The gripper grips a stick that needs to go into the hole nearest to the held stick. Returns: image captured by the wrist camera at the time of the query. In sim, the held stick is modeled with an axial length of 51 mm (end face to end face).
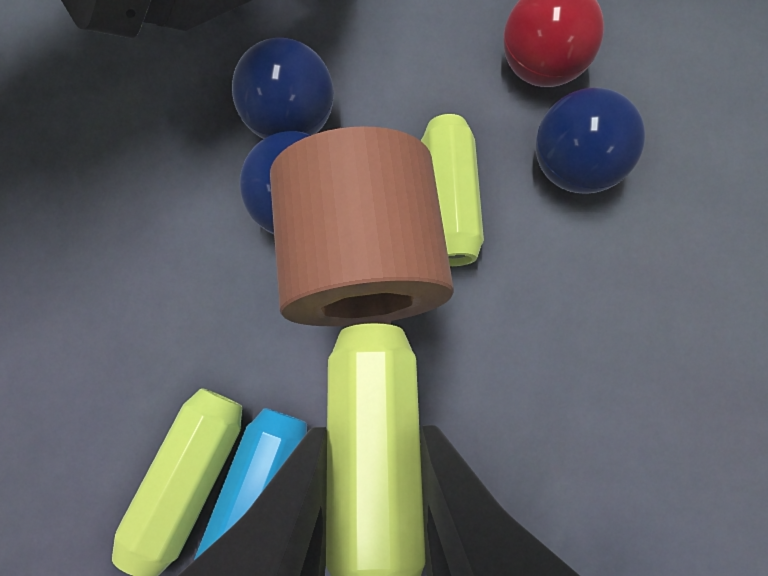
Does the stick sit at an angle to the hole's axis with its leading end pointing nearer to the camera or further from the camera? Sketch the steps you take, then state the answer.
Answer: If it were straight, the stick would be seen about 79° from end-on
It's seen about 75° from end-on
Its back end leans 79 - 75 = 4° nearer to the camera, so its leading end points further from the camera
Answer: Further

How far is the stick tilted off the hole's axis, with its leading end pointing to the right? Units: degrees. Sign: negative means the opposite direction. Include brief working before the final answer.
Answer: Leading end at x=371, y=331
30 mm back along its center line: x=374, y=478
If it were straight, that would be at x=389, y=476
The difference has a component of 14.6 px to the left
At about 5.02 px/mm, that's 14.6 / 5.02 = 2.9 mm
Its back end leans asin(2.9 / 30) = 6° that way, so its leading end points to the right
Answer: 6

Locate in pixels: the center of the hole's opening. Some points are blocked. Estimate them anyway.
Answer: x=368, y=306

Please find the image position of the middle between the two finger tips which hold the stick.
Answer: x=374, y=449

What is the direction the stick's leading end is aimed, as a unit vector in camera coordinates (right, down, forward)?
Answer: [-0.03, -0.94, 0.33]

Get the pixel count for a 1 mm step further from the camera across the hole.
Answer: 1.1

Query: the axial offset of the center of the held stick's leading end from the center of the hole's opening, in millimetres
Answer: 5.1 mm

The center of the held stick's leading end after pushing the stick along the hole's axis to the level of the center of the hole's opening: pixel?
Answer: x=369, y=308
